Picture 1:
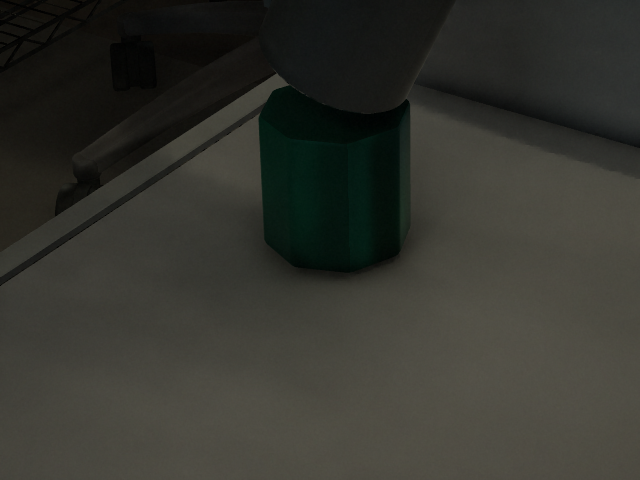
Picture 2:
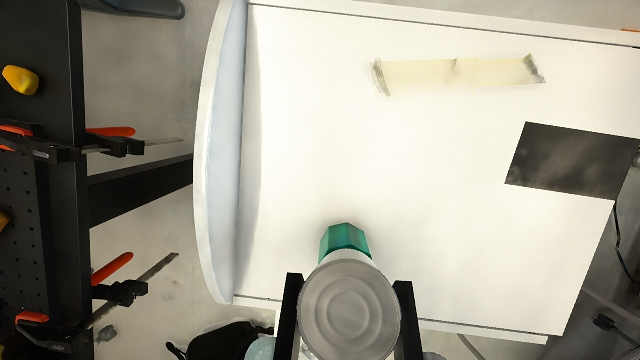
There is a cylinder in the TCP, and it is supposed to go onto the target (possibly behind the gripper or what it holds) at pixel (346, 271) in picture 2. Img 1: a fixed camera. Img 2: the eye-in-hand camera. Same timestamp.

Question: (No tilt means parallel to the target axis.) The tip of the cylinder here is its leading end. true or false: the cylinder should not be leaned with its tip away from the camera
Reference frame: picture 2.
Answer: true

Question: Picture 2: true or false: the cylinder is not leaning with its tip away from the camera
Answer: false

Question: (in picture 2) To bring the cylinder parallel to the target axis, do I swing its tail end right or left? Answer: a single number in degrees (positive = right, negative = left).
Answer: 1
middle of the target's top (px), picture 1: [333, 106]
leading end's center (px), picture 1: [333, 63]
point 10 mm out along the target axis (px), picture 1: [333, 73]
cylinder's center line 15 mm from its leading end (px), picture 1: [354, 18]
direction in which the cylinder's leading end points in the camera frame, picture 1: [-0.36, 0.72, 0.59]
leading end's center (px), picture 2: [347, 282]
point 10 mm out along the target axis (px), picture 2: [347, 279]
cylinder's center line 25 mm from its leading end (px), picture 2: [347, 292]
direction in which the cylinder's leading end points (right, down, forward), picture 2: [0.10, 0.19, 0.98]
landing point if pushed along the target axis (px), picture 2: [346, 271]
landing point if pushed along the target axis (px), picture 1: [334, 106]
